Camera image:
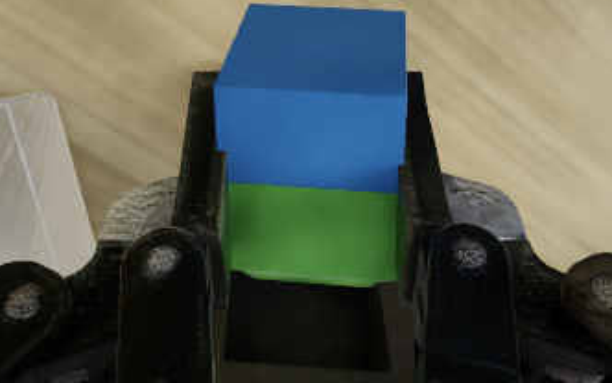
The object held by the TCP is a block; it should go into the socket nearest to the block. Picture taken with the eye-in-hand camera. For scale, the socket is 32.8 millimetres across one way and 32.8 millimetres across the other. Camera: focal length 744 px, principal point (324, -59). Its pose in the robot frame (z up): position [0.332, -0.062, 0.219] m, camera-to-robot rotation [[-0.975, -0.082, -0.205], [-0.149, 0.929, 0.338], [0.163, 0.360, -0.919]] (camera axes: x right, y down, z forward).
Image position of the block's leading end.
(317, 233)

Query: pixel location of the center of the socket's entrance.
(306, 298)

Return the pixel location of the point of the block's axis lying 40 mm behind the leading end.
(318, 61)

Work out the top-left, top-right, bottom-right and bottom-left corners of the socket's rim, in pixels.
(234, 236), (373, 248), (391, 372), (222, 360)

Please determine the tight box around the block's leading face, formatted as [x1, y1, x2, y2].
[239, 185, 385, 290]

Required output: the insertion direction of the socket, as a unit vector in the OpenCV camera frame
[-0.15, 0.93, 0.34]

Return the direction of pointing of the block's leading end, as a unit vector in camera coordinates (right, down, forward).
[-0.01, 0.94, 0.35]

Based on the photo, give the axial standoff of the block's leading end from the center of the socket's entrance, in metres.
0.0177 m

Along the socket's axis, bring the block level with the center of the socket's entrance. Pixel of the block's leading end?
(305, 300)

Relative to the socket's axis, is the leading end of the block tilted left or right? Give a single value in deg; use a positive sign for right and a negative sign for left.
8.0

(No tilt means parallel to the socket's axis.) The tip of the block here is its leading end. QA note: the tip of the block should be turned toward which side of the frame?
Left

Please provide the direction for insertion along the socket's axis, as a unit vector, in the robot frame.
[0.00, 1.00, 0.00]

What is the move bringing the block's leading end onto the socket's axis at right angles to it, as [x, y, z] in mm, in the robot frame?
[-0.2, 0.0, -0.4]

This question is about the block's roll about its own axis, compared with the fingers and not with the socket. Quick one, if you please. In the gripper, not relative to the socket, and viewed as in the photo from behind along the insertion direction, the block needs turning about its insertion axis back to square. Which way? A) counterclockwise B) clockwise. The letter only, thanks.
A

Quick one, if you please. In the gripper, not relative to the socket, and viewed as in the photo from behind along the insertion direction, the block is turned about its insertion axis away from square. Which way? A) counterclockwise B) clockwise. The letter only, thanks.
B

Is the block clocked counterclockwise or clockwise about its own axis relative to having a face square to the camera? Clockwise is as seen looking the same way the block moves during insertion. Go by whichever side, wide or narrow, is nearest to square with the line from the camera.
Clockwise

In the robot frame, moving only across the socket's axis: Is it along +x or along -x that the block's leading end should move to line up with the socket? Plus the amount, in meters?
-x, 0.0002 m

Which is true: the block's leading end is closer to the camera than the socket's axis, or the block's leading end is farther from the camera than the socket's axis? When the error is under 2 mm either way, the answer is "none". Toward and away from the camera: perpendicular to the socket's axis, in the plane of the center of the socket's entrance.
none

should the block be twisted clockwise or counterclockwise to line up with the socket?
counterclockwise
